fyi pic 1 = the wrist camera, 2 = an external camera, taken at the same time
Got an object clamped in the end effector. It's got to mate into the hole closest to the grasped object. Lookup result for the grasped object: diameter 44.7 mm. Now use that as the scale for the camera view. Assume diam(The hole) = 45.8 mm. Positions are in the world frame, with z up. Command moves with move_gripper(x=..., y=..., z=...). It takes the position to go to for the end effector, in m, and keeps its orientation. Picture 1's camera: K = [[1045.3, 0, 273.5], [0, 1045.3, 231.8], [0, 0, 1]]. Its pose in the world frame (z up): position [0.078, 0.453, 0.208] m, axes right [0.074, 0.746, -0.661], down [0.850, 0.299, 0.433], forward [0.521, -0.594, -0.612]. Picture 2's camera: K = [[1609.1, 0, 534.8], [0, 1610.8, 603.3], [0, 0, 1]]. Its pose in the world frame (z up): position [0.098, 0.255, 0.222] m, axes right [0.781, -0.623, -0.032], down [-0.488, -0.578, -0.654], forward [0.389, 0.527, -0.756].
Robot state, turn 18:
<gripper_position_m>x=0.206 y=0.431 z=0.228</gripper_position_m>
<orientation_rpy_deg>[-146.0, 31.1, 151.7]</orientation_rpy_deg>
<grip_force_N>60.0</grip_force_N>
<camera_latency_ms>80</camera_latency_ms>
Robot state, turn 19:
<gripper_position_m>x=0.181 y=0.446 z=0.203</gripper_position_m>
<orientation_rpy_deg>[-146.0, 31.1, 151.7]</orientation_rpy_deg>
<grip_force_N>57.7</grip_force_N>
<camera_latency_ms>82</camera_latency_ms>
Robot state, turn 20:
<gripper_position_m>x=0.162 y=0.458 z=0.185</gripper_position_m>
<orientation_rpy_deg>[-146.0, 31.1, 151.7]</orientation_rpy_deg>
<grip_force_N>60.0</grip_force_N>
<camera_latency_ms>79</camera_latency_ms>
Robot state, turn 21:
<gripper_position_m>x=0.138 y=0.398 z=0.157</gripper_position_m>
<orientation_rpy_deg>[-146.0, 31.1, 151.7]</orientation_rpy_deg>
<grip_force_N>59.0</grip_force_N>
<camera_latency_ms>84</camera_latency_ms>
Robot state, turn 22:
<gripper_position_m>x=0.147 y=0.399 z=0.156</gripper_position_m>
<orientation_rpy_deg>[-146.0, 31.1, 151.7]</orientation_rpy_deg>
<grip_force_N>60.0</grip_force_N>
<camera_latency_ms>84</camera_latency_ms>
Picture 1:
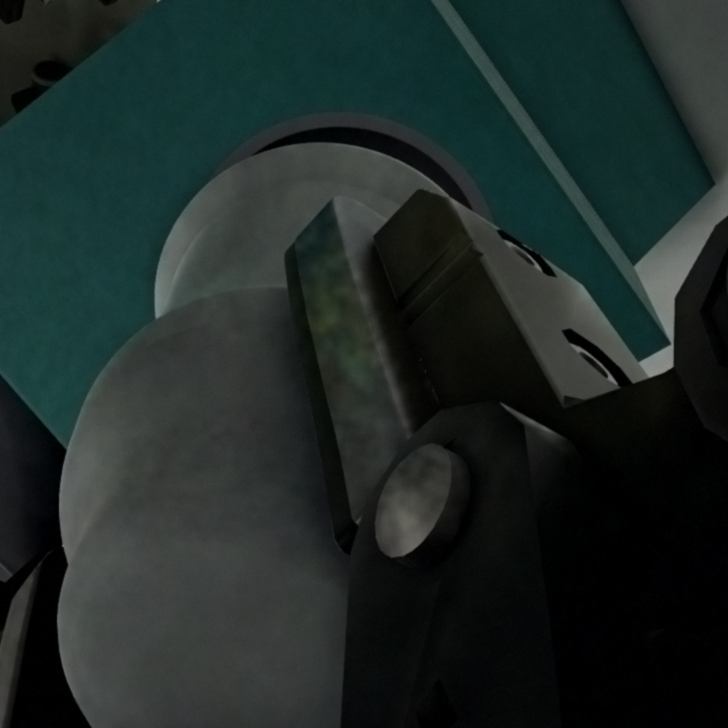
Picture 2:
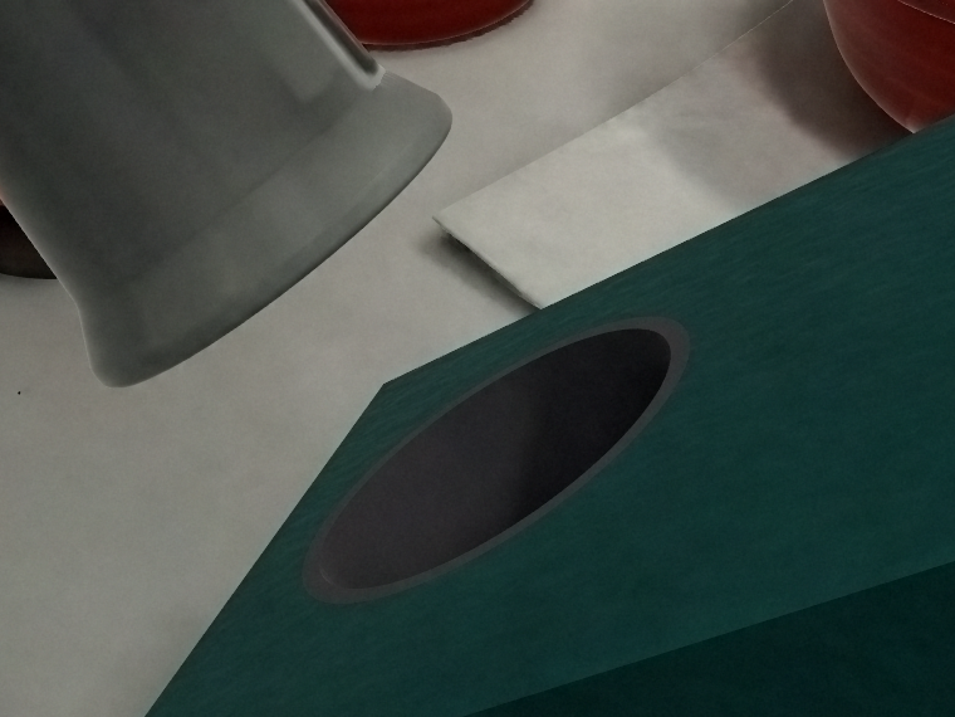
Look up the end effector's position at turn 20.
x=0.162 y=0.458 z=0.185

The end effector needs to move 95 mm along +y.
move_gripper(x=0.147, y=0.494, z=0.156)

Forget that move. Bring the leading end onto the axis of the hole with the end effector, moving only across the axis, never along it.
move_gripper(x=0.153, y=0.399, z=0.157)
